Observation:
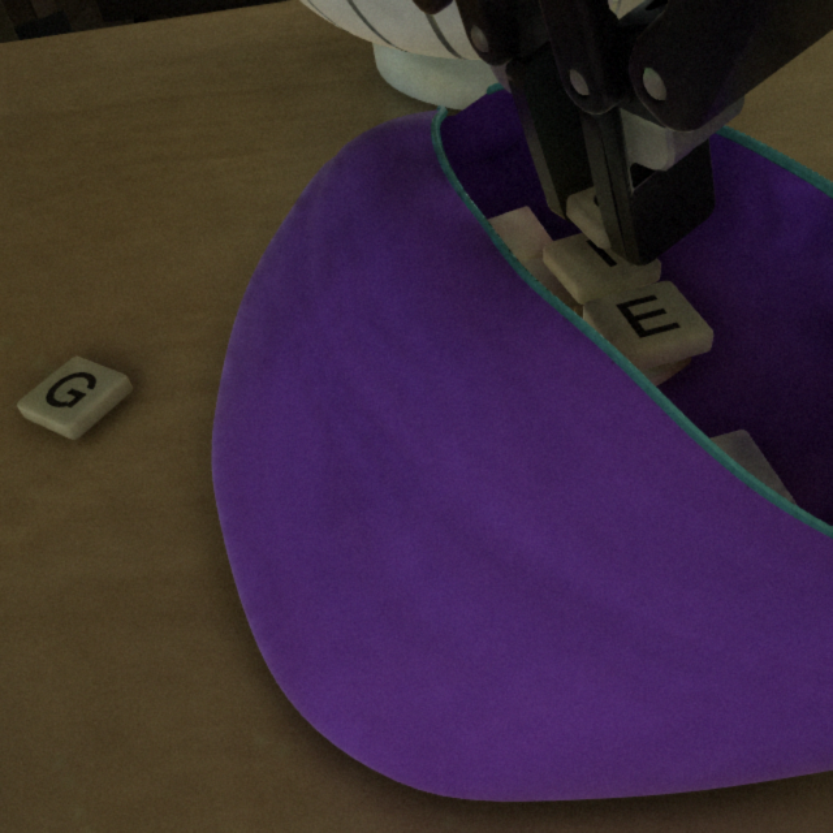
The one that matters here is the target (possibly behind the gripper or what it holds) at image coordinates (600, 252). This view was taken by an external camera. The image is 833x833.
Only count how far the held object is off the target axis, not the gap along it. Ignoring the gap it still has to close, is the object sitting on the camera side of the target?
No
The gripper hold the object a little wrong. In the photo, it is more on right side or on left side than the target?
Right side
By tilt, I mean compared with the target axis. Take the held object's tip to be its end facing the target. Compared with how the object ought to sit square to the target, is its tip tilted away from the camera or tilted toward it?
Toward it
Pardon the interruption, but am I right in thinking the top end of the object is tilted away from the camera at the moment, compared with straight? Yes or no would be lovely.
Yes
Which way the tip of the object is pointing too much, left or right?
It points too much to the left.
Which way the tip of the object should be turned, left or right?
It should be turned to the right.
